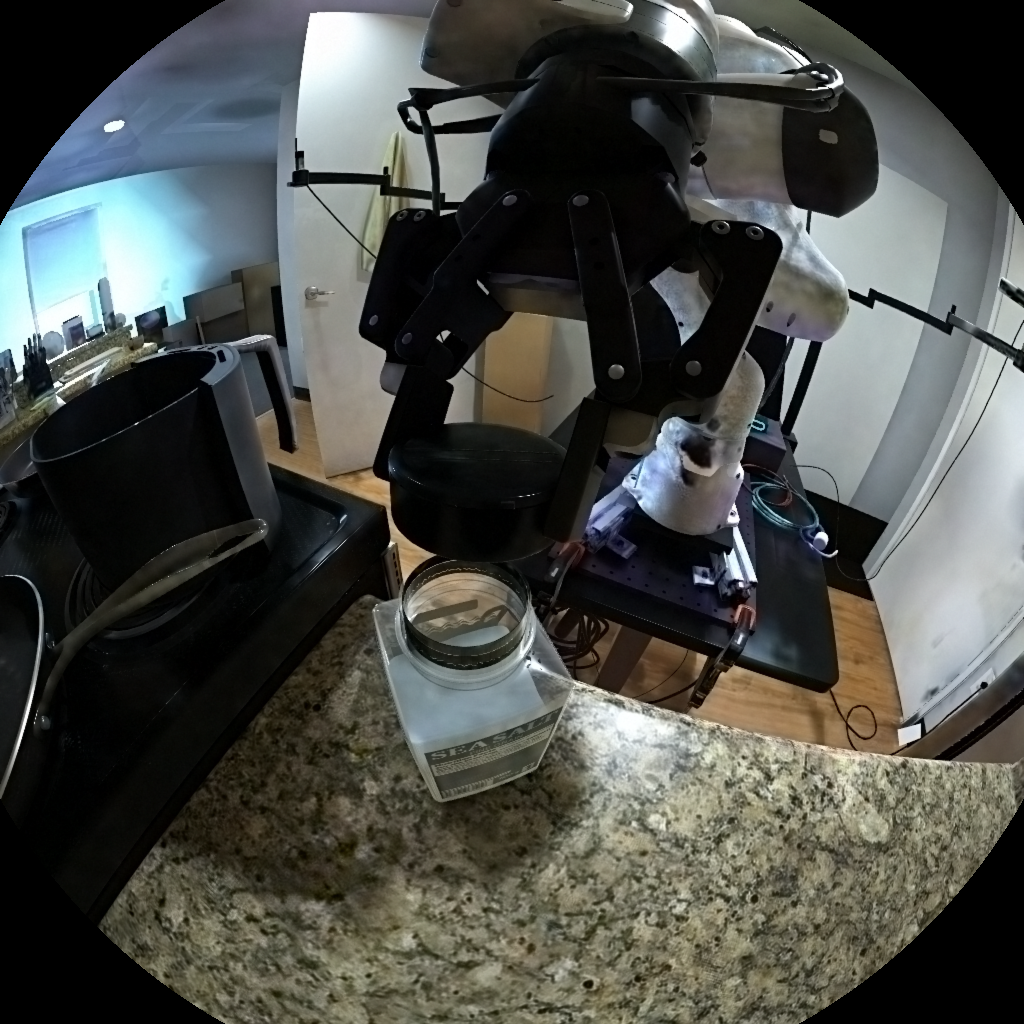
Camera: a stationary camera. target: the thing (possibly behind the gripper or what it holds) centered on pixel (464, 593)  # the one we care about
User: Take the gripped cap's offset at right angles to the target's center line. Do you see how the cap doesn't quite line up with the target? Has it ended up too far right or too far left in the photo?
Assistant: It's ended up too far right.

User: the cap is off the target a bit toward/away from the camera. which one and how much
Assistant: away, 4.8 mm

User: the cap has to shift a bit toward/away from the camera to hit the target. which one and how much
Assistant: toward, 4.8 mm

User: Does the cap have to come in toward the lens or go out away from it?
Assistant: in

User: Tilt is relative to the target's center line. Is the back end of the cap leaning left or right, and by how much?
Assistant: Right, 2°

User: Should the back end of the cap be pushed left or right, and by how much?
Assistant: Left, 2°

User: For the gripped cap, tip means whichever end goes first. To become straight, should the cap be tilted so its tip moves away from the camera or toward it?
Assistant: It should be tilted so its tip moves away from the camera.

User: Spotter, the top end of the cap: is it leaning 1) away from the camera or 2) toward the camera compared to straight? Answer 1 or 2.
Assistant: 1

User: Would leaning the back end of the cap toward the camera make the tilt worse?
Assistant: No
